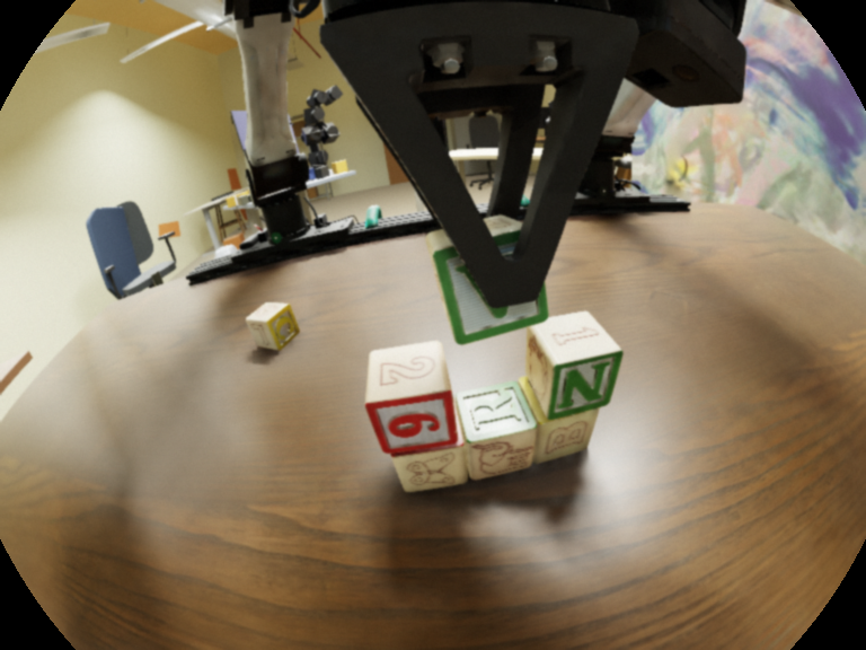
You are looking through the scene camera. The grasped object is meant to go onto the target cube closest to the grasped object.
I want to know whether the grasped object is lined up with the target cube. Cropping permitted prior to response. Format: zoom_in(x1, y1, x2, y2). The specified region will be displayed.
zoom_in(340, 200, 580, 440)
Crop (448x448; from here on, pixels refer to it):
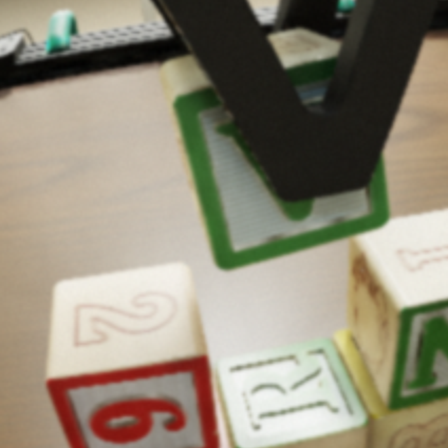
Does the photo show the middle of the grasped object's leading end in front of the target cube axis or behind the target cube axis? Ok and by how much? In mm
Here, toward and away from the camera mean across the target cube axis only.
in front, 0.4 mm
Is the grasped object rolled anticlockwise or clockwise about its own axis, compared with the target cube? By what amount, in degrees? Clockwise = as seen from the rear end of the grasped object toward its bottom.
clockwise, 0.6°
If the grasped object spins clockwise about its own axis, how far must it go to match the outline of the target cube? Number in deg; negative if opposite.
-0.6
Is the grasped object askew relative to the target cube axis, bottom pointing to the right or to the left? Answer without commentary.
right
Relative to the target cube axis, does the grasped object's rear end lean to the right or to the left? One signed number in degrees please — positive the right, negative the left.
-7.7
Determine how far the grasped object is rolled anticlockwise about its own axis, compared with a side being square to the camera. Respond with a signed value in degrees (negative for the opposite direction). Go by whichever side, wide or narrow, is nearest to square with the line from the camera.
9.7
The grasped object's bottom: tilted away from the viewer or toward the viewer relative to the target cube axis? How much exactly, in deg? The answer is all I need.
toward, 5.6°
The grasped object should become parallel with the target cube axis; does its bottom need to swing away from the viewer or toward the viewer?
away
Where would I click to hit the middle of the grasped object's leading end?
[284, 214]
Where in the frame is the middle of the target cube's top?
[288, 389]
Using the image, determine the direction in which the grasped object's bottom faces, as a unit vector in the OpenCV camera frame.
[0.25, 0.87, 0.42]
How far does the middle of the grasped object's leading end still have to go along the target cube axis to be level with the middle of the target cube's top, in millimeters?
46.7 mm
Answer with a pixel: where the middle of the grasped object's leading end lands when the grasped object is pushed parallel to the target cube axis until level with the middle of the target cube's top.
[289, 390]
